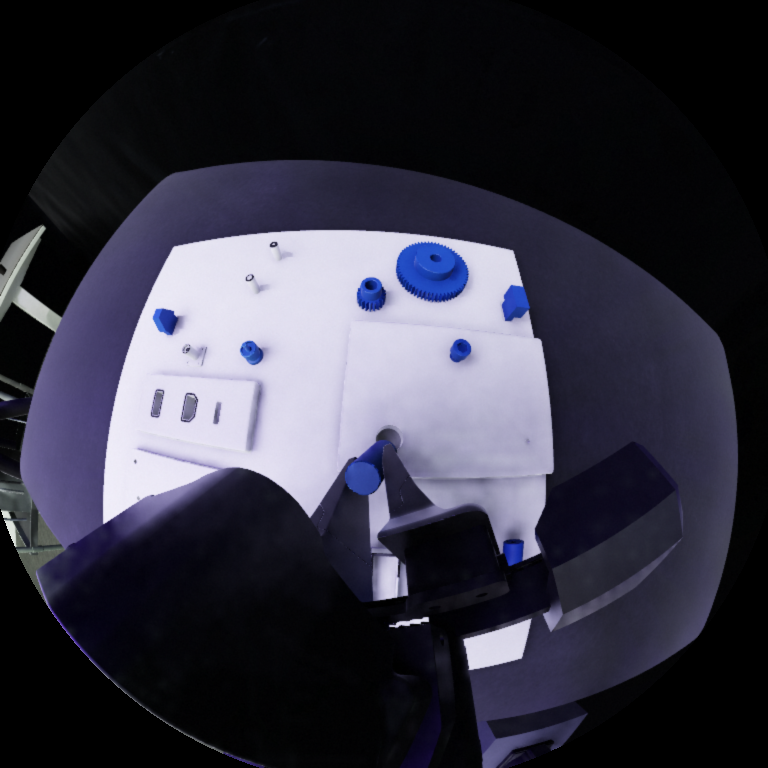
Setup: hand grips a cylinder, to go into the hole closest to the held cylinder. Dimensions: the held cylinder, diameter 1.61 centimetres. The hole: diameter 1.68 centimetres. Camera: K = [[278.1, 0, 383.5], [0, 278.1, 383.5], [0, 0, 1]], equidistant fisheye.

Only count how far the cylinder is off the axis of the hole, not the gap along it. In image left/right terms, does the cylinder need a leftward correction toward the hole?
No
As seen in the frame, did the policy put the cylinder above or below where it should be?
Below
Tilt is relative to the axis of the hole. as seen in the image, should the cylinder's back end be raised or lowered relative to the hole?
it should be raised.
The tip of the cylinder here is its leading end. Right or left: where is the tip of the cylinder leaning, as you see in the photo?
right
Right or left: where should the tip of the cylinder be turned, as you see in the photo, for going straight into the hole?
left
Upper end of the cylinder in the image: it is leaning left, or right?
left
